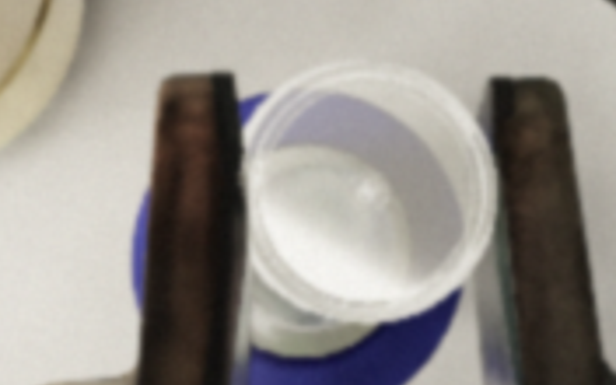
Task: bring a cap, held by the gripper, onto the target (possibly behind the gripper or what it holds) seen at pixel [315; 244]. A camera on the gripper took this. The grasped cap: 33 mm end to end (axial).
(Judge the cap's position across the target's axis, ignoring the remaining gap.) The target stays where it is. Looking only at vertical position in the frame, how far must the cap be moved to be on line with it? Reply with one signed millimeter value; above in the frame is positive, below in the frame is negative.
-5.8 mm

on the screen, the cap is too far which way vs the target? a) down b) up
b

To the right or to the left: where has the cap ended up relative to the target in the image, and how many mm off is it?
To the right, 4.3 mm

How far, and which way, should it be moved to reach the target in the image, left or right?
4.3 mm left

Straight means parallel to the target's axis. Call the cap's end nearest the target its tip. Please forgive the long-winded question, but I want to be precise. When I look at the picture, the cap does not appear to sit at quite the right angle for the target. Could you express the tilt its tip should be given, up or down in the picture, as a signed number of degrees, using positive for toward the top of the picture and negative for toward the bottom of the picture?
-4°

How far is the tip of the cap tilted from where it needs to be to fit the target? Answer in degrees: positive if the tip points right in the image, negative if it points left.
+3°

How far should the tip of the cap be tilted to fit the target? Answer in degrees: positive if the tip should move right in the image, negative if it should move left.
-3°

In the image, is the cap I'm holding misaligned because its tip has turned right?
Yes
